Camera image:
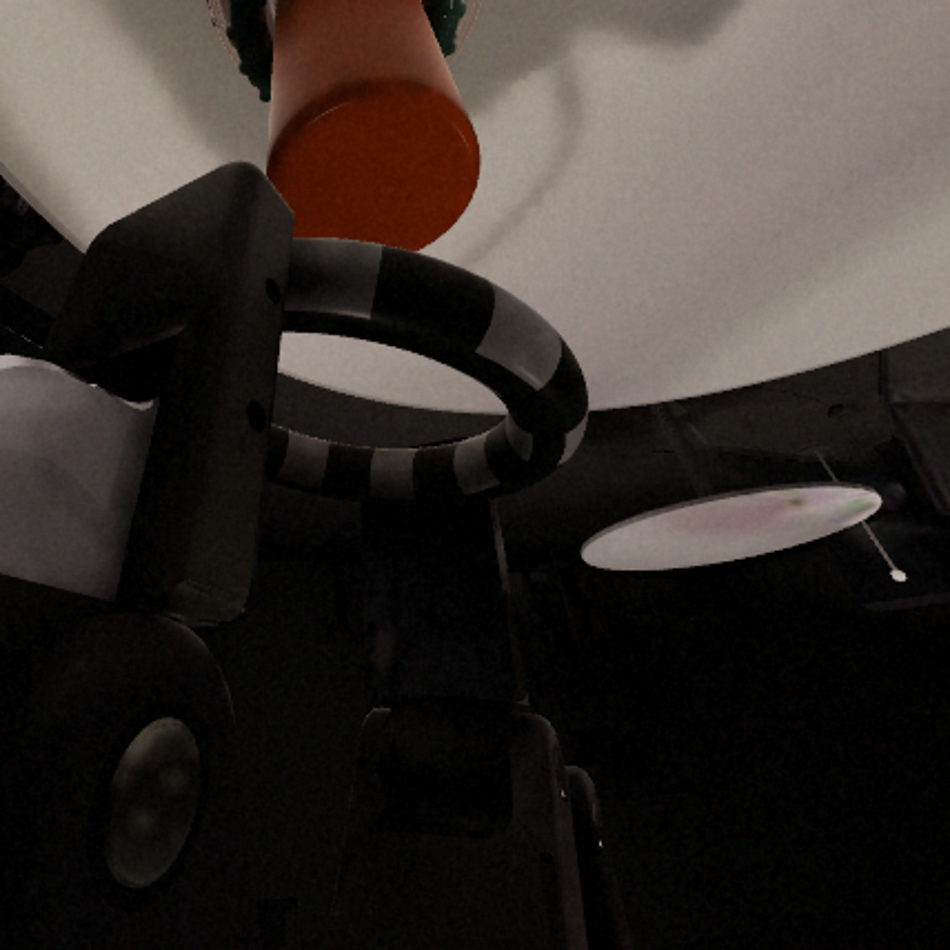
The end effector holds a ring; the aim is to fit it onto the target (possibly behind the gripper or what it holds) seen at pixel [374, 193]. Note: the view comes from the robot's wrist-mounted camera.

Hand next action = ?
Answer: Swing the ring's tail end 13° right, pivoting on its leading end. Move the ring 8 mm right. Then push it straight on.
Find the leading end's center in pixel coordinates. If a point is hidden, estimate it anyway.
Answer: [349, 376]
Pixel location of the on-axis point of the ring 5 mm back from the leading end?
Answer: [343, 408]
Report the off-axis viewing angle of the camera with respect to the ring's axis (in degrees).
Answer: 61
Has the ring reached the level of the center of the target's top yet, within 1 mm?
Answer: no
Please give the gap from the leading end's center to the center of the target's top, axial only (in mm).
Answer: 40
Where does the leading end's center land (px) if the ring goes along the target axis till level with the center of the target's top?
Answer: [333, 198]
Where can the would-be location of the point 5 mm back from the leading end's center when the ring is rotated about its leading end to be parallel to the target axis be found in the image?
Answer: [351, 407]
